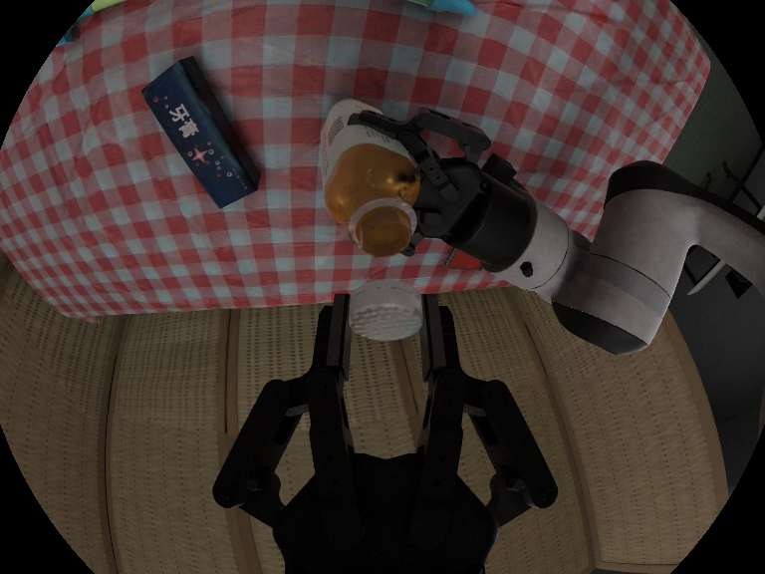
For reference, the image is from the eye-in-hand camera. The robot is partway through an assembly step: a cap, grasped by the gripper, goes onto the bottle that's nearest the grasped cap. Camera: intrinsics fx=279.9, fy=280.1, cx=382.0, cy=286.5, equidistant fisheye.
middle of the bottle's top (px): [386, 240]
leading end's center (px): [385, 301]
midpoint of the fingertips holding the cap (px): [385, 314]
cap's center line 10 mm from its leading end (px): [385, 319]
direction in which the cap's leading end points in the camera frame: [0.00, -0.80, 0.59]
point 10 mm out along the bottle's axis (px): [390, 253]
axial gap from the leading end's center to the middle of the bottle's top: 37.9 mm
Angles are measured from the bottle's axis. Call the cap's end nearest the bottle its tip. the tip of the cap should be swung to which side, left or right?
left
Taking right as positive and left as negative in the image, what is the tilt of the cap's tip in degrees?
11°
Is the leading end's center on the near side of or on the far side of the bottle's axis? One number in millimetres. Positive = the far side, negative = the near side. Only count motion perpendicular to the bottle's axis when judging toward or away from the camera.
2.1
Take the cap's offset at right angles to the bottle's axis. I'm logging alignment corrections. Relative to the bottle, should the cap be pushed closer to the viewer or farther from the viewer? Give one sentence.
It should be pushed closer to the viewer.
